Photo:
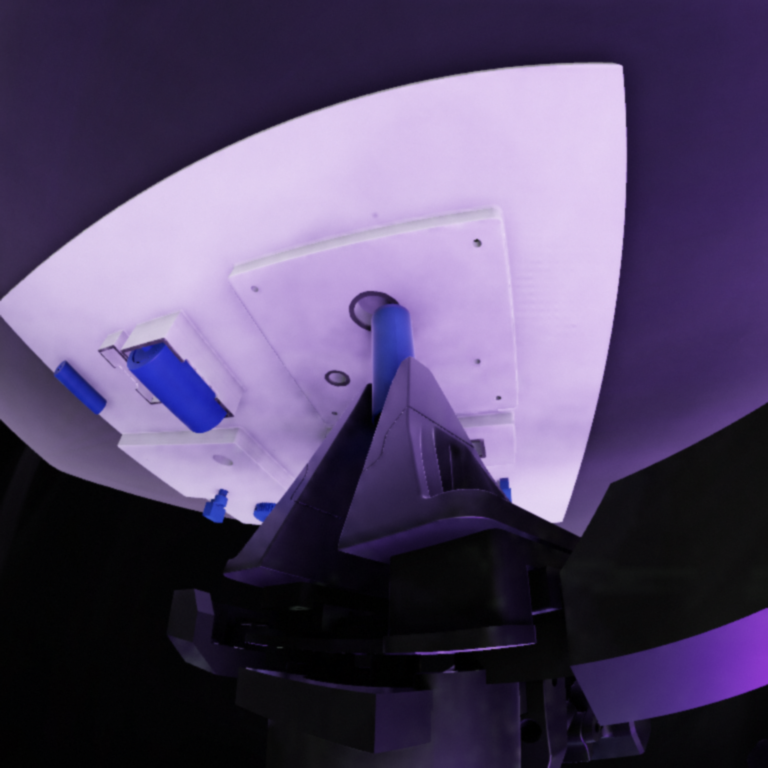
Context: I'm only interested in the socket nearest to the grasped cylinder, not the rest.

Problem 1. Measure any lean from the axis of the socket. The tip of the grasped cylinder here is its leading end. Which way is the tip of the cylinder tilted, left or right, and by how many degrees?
Left, 7 degrees
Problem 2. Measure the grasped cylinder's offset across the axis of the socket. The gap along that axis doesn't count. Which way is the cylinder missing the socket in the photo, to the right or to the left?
It's missing it to the right.
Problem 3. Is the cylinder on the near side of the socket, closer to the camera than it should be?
Yes
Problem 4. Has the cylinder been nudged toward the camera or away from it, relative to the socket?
Toward it
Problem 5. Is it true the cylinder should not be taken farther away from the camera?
No
